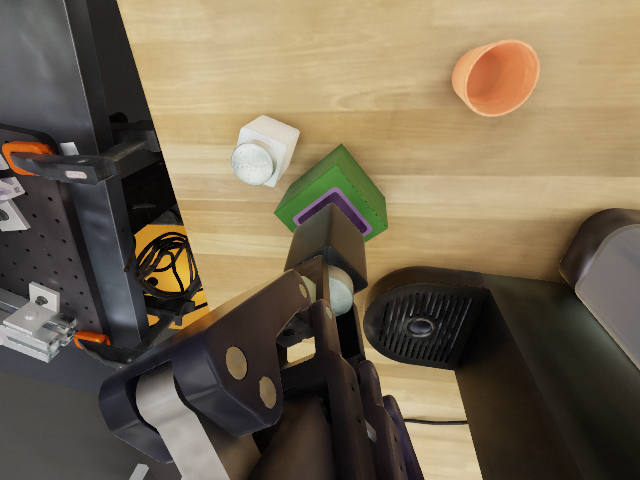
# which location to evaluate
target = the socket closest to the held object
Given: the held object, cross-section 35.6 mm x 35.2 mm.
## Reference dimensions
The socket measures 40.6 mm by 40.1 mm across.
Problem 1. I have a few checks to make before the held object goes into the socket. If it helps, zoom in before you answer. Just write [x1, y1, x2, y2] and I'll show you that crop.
[250, 140, 400, 290]
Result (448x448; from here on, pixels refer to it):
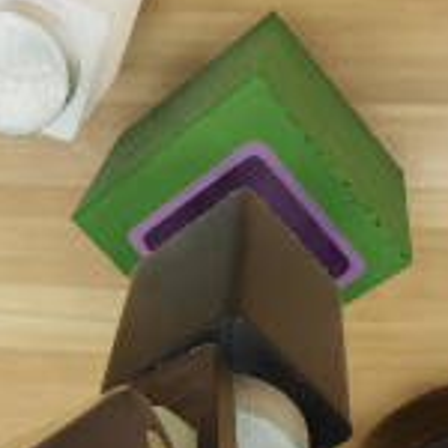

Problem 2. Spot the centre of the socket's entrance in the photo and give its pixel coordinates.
(245, 252)

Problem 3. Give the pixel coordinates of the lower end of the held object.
(237, 278)

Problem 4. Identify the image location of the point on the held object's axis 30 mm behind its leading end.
(230, 355)

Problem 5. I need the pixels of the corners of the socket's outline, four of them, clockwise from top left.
(137, 238), (255, 150), (355, 267), (236, 342)

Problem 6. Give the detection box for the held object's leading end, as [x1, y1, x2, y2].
[128, 179, 345, 364]

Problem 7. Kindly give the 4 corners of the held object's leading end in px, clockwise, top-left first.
(128, 267), (246, 179), (345, 289), (229, 364)

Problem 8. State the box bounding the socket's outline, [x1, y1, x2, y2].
[137, 150, 355, 342]

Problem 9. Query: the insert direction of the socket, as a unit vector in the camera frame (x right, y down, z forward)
[0.14, -0.52, 0.84]

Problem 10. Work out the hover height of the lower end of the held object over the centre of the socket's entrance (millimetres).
27.7 mm

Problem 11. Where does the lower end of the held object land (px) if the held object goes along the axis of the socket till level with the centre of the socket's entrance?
(248, 223)

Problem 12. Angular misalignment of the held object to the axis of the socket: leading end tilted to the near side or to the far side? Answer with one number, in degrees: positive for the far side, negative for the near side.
-1

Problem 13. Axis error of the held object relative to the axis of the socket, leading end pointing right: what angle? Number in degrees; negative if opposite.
-4

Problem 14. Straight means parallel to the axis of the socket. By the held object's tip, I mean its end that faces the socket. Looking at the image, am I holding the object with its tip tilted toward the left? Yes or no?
Yes

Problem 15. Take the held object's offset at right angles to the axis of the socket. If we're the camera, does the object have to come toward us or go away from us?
away from us

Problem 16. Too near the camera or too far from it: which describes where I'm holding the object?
Too near the camera.
